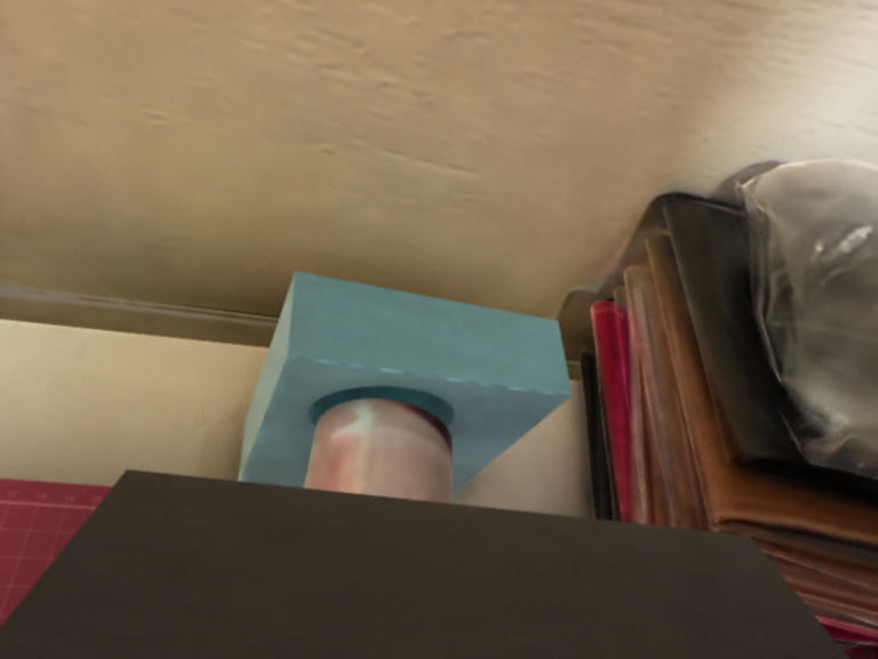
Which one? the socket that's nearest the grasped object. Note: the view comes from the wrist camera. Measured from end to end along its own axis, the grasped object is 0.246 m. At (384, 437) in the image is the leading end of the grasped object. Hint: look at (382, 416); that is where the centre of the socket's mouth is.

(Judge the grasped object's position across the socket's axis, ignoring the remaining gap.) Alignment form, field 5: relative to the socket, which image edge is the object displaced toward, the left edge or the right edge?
Right edge
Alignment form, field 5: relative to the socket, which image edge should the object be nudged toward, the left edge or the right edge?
Left edge
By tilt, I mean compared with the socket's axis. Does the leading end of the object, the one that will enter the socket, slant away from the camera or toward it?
away
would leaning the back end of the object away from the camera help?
yes
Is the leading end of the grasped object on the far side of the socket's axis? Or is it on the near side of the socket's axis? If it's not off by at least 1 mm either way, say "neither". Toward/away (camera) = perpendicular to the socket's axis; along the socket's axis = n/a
neither
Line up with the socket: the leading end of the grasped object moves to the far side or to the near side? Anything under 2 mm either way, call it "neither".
neither
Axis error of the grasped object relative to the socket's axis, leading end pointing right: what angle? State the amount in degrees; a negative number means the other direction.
+5
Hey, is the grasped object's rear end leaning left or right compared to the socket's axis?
left
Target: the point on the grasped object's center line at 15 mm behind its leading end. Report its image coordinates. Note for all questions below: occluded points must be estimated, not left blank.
(380, 477)
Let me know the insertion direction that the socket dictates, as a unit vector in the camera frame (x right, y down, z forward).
[-0.06, -0.84, 0.54]
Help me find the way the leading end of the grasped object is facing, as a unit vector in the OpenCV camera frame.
[0.02, -0.67, 0.74]
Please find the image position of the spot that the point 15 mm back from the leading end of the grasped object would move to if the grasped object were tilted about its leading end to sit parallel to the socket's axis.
(385, 482)
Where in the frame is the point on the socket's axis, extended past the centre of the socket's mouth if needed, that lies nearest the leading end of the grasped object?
(382, 438)
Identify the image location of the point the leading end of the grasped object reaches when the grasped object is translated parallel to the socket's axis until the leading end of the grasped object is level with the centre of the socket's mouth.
(384, 415)
